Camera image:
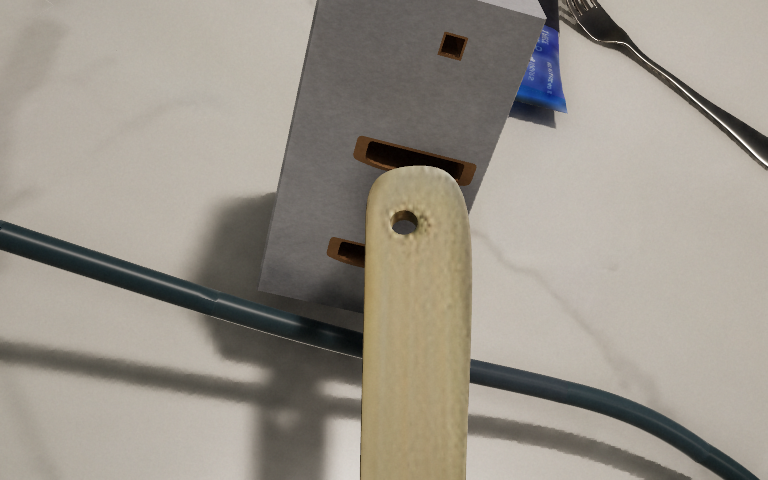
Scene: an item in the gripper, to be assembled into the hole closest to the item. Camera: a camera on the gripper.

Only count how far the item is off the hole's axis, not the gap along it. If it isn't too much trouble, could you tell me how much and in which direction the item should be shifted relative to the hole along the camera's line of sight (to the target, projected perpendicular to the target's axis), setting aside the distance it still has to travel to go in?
2.5 mm away from the camera
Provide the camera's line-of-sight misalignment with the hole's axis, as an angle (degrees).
28°
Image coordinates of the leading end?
(416, 169)
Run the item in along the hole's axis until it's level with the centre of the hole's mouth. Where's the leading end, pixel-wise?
(415, 155)
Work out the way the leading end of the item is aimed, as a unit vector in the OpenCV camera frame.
[0.01, -0.90, 0.44]
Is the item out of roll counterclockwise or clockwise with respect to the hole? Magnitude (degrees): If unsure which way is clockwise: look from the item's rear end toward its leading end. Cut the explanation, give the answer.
counterclockwise, 16°
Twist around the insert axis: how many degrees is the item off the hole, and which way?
16°, counterclockwise
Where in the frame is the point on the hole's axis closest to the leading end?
(414, 177)
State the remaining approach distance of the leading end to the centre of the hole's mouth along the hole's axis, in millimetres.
8.2 mm
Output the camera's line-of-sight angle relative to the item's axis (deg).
59°
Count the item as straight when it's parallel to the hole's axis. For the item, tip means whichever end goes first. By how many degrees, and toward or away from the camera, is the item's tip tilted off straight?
30 degrees, toward the camera.
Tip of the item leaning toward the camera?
Yes
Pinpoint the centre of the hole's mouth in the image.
(414, 163)
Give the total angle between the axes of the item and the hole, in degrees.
30°
